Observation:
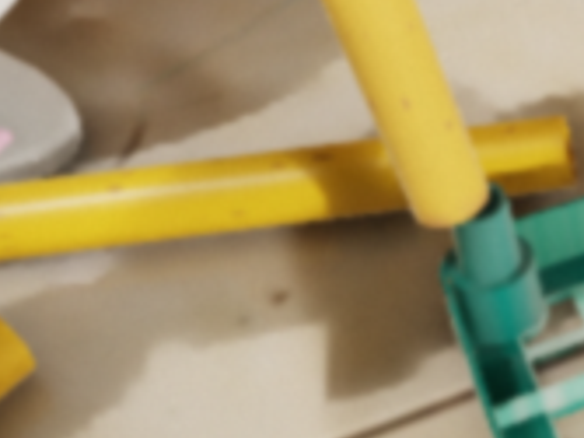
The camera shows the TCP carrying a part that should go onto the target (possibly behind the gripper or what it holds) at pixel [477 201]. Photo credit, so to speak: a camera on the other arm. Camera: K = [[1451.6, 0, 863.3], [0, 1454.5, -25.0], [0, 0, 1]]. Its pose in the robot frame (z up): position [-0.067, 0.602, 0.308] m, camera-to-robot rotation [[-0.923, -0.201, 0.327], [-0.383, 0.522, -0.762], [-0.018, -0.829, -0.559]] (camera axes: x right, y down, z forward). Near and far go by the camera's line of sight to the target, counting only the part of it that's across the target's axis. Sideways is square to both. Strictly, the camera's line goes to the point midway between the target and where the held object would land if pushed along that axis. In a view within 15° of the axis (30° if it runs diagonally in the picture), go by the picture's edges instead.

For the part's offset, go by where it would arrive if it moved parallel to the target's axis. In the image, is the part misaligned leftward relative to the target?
Yes
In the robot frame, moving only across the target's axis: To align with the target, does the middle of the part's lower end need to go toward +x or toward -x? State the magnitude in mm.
-x, 2 mm
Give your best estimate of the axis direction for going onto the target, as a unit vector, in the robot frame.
[0.00, 0.00, -1.00]
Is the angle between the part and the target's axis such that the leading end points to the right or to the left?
Right
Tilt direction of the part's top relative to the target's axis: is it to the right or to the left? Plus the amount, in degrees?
Left, 7°
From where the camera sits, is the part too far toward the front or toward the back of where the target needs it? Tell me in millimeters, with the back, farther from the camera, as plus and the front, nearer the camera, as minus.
-4 mm
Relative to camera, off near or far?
Near
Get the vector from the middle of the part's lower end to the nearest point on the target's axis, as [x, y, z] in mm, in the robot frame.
[-1.7, -7.0, 0.0]
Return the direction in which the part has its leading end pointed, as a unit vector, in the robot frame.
[-0.10, -0.06, -0.99]
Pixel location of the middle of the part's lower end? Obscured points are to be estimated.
(451, 200)
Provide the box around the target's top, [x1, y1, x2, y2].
[447, 181, 506, 222]
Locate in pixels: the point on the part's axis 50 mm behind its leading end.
(389, 49)
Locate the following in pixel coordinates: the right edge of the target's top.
(506, 194)
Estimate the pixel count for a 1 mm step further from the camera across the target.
2.5
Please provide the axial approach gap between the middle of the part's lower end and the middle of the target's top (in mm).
6 mm
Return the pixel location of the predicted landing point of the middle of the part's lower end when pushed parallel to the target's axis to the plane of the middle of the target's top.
(455, 217)
